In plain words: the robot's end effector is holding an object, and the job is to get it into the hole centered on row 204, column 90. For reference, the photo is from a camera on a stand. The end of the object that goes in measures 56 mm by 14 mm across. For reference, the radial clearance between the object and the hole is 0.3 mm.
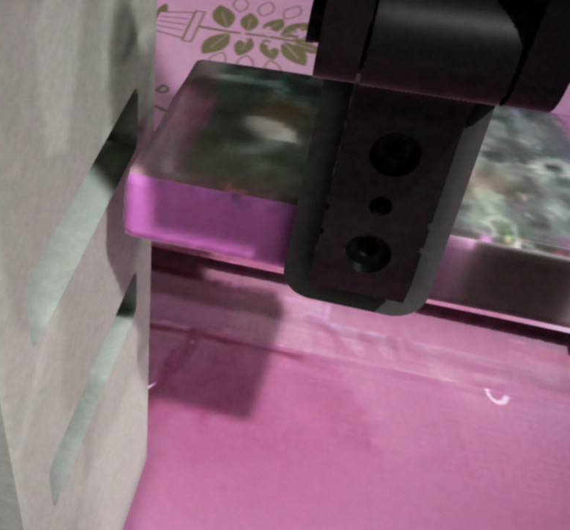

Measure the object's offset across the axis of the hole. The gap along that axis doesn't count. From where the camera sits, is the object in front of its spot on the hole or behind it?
behind

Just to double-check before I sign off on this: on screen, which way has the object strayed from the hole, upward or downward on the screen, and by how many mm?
Upward, 15 mm

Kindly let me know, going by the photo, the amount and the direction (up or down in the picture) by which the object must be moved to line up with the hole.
Down, 15 mm

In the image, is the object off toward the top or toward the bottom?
Top
